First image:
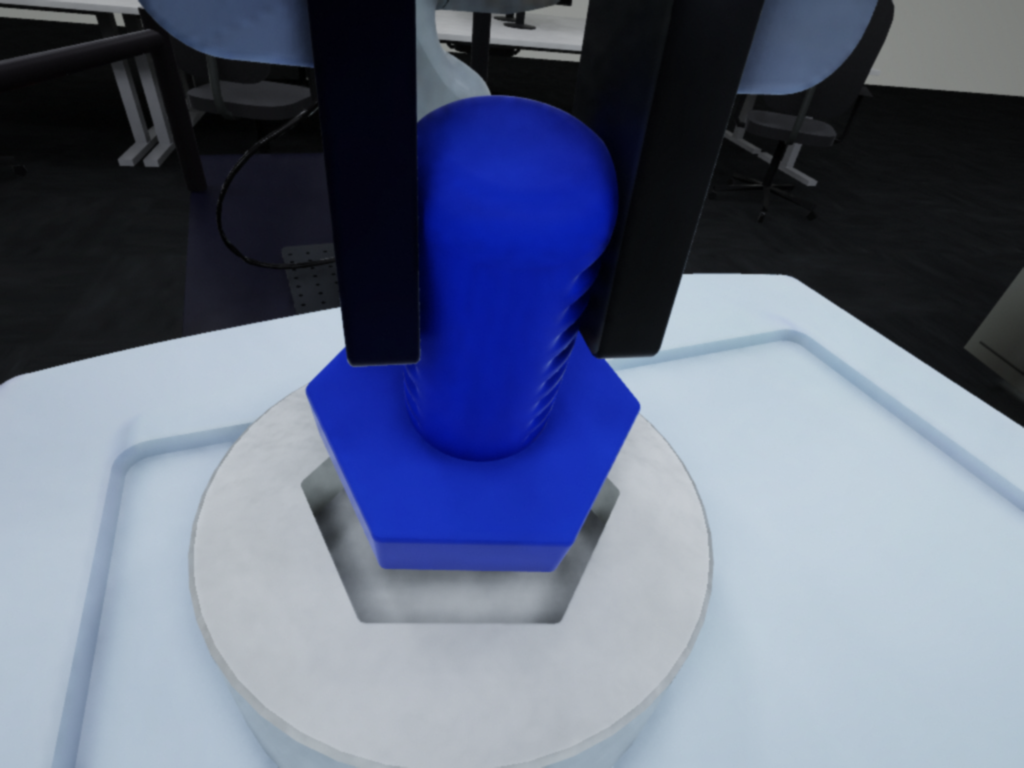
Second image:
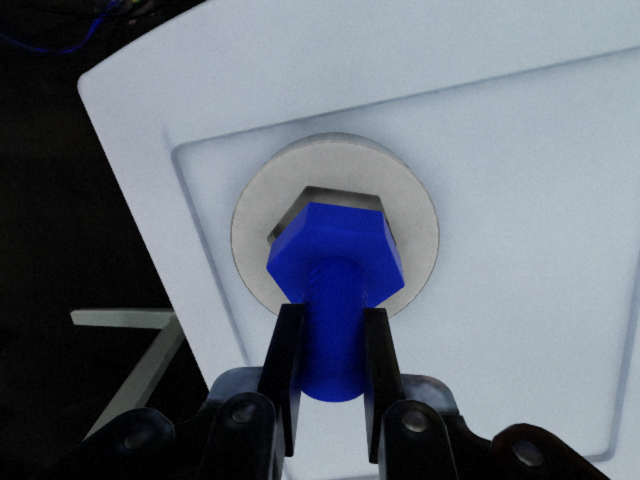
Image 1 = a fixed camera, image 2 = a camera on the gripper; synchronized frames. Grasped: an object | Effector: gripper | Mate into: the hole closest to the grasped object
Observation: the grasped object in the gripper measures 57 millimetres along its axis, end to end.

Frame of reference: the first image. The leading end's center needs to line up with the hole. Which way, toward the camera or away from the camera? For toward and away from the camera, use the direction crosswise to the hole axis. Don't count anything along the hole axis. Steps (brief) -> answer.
The first image: leading end at (472, 439), hole at (464, 487)
The second image: leading end at (336, 251), hole at (333, 247)
Let g be the gap along the axis, d the offset away from the first image's camera, and s the offset to the right in the first image
s ≈ 0.8 mm
In the first image it looks 8.4 mm out along the axis: 0.65 g + 0.76 d = 8.4
In the second image it looks 1.6 mm out along the axis: 0.42 g - 0.9 d + 0.15 s = 1.6
Solving: g = 9.6 mm, d = 2.8 mm
Answer: Toward
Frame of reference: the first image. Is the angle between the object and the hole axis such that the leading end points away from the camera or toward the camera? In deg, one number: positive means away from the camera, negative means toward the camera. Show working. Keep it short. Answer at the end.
If it were straight, the object would be seen about 45° from end-on
It's seen about 28° from end-on
Its tail end leans 45 - 28 = 17° toward the camera, so its leading end points away from the camera
Answer: 17
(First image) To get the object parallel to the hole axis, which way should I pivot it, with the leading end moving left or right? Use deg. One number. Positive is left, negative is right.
-1
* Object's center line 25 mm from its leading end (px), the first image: (484, 353)
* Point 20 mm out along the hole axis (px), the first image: (470, 404)
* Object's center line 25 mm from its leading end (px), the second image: (334, 300)
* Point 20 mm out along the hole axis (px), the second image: (333, 270)
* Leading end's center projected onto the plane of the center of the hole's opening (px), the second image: (336, 242)
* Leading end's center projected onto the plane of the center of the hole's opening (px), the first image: (470, 475)
